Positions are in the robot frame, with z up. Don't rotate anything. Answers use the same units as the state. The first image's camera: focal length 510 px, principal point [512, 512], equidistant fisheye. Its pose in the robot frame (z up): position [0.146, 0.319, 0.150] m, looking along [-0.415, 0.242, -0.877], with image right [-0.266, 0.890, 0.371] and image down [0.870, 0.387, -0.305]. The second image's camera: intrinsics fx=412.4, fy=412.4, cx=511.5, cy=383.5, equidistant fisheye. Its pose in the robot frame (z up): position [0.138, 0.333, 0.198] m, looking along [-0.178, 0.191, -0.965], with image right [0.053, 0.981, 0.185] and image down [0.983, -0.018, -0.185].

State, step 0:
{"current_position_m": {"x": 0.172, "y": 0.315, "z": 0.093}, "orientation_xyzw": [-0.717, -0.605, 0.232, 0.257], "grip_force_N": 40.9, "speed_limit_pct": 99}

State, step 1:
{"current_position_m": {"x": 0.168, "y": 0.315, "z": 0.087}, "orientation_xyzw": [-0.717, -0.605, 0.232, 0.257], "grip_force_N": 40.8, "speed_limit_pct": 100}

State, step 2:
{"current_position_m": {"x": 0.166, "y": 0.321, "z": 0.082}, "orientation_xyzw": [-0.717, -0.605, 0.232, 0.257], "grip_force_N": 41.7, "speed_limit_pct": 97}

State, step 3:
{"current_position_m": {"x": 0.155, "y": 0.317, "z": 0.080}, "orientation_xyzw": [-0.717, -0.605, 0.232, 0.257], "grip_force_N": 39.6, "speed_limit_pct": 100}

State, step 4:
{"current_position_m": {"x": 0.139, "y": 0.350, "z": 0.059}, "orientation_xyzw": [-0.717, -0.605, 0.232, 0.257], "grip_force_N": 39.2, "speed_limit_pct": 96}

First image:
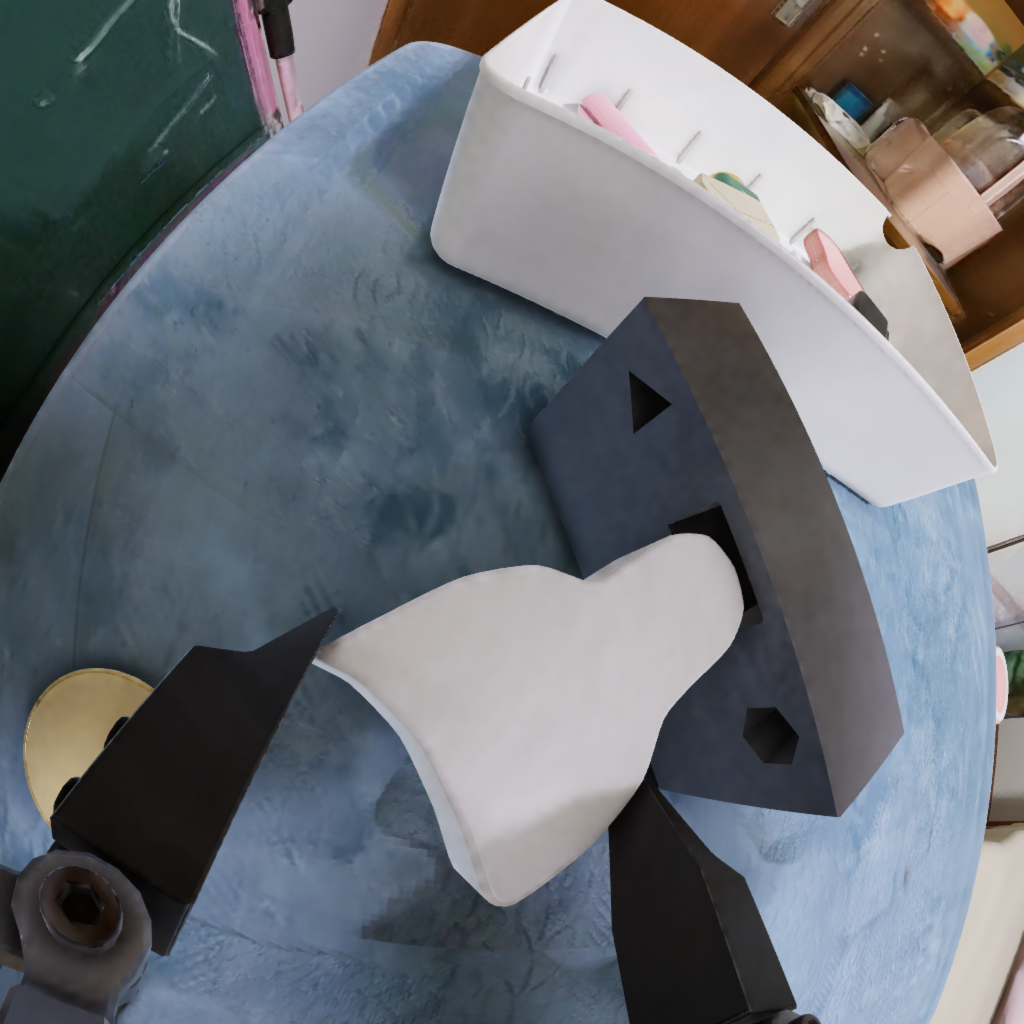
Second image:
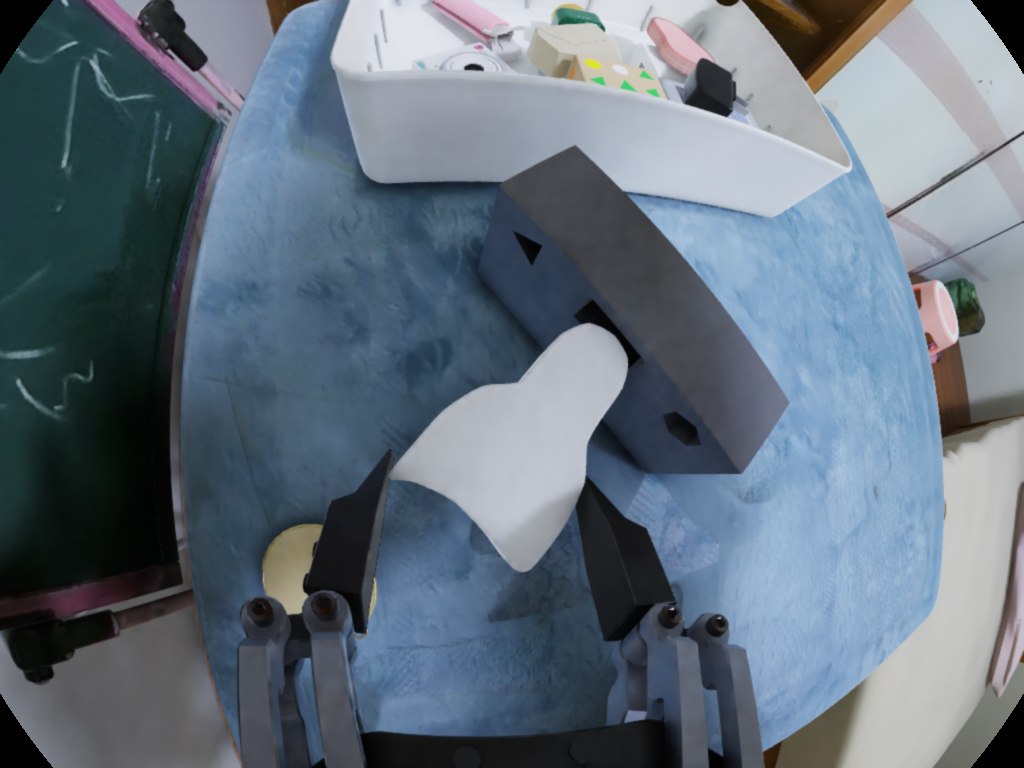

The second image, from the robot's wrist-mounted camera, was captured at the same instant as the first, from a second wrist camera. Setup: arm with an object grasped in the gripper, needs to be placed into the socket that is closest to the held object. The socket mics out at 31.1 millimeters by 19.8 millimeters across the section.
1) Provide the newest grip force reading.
39.2 N
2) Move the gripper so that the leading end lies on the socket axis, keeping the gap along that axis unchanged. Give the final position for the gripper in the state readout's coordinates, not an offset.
{"x": 0.139, "y": 0.350, "z": 0.059}
